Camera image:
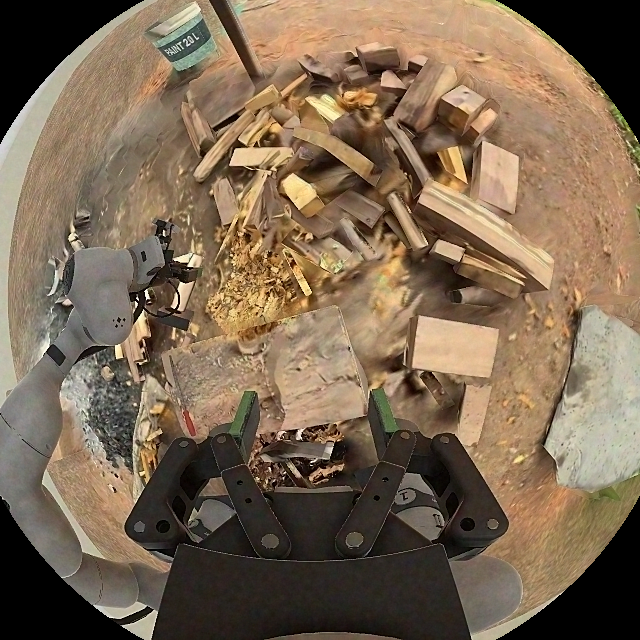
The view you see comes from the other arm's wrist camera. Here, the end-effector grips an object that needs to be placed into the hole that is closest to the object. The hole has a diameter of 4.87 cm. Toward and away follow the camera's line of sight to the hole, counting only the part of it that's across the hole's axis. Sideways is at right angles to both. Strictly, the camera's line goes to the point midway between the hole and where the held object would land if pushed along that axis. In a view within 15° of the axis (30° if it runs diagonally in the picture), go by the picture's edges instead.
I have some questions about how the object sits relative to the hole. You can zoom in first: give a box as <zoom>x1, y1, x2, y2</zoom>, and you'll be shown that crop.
<zoom>130, 250, 230, 350</zoom>
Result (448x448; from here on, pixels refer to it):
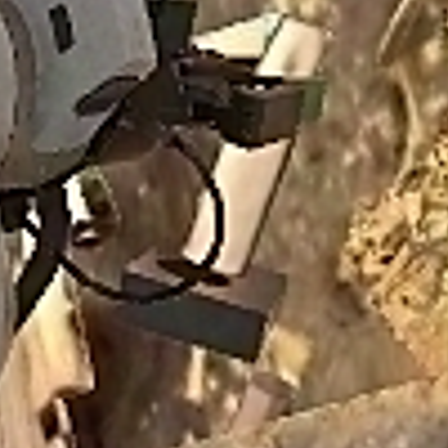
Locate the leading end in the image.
x=213, y=263
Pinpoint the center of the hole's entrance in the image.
x=194, y=272
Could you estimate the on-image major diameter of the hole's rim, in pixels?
79 px
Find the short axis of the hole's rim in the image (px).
18 px
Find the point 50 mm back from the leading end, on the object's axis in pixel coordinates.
x=242, y=184
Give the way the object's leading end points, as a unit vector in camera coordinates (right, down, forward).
[-0.38, 0.92, -0.01]
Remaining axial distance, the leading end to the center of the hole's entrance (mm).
Can't tell exactly from this far: probably 0 to 63 mm. A closer look would help.
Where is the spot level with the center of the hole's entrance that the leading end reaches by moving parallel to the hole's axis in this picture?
x=208, y=280
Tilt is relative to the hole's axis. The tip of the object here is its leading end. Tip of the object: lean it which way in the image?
Right
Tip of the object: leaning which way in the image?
Left
